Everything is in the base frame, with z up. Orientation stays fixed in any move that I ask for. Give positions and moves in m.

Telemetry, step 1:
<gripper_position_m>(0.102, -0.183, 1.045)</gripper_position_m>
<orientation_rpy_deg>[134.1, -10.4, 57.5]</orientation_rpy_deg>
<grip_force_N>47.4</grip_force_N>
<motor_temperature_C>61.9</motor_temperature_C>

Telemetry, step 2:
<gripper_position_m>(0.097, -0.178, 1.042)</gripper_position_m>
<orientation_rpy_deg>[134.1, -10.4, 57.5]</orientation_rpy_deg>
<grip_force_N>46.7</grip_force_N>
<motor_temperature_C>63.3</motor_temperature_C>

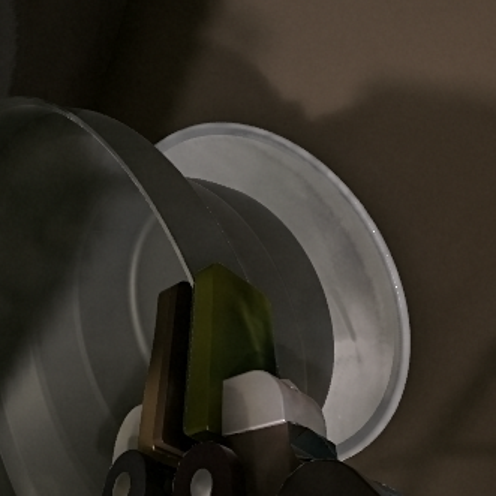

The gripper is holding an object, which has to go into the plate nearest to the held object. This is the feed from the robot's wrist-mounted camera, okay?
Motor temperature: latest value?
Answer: 63.3 C
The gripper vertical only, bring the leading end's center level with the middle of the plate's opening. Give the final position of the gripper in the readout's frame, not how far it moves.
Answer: (0.097, -0.178, 1.028)
